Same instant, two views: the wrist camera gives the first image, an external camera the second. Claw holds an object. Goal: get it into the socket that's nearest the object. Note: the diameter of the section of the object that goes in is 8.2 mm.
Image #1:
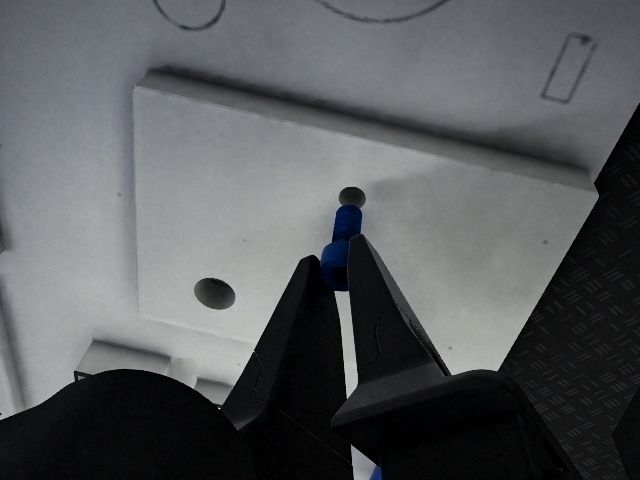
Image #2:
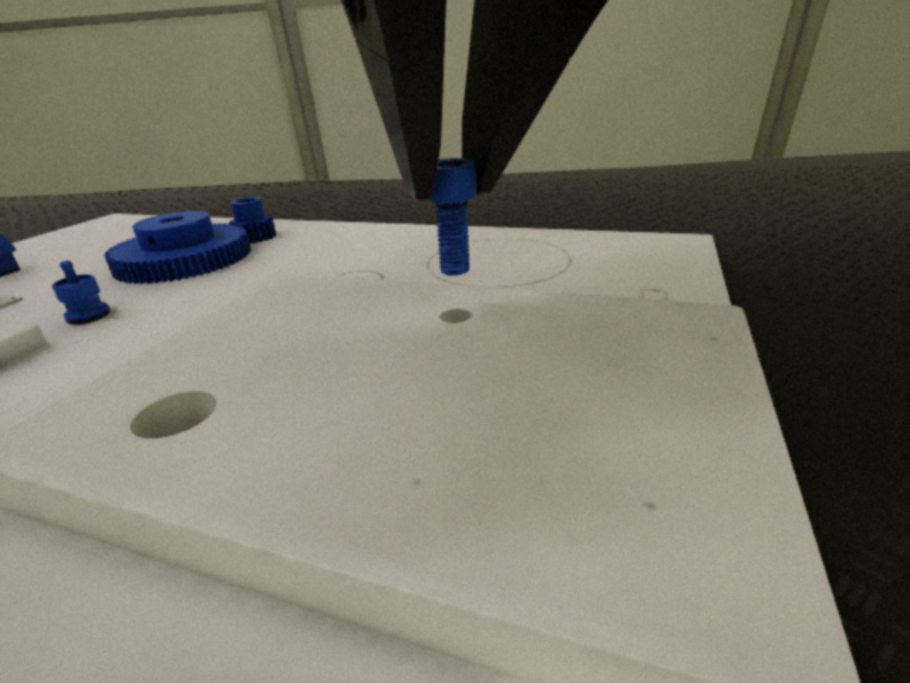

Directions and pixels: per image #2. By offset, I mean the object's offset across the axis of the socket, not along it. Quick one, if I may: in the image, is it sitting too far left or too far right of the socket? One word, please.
right
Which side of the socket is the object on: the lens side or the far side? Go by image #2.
the far side
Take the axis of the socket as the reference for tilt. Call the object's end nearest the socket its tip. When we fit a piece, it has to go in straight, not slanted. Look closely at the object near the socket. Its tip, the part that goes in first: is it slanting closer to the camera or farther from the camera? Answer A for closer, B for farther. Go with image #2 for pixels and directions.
B
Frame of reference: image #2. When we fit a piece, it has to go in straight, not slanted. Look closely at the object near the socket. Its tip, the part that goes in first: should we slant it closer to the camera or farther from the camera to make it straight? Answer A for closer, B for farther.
A
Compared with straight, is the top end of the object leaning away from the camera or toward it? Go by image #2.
Toward
